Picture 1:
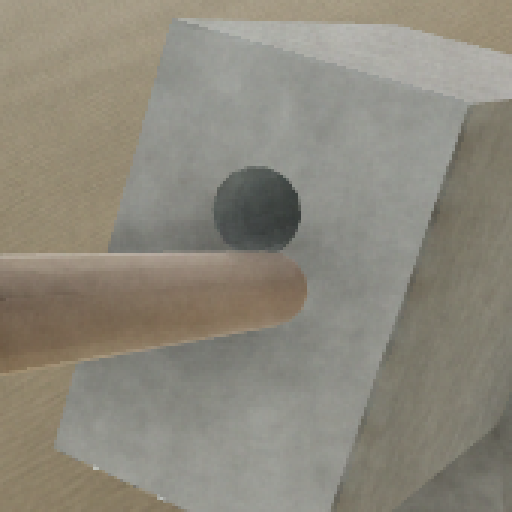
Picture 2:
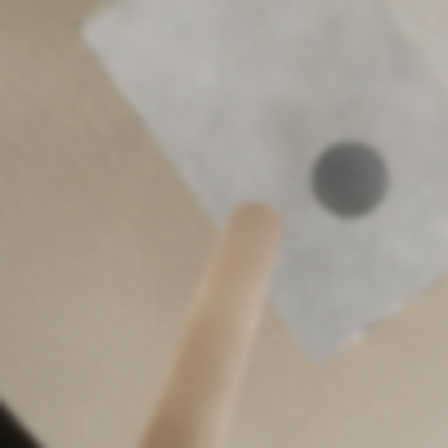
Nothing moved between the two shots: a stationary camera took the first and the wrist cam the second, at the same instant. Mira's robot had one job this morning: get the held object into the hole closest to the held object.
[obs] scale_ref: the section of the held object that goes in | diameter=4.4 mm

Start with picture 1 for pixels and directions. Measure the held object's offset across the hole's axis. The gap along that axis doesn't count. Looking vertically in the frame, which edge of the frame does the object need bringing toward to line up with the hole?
The top edge

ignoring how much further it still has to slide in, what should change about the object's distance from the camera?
make it farther

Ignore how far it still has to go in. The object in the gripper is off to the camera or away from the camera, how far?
To the camera, 3.2 mm.

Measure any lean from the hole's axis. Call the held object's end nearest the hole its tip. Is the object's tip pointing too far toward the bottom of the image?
Yes

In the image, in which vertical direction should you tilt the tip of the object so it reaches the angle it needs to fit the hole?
Up

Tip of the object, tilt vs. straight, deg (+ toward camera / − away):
-4°

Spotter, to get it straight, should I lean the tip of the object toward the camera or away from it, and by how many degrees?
Toward the camera, 4°
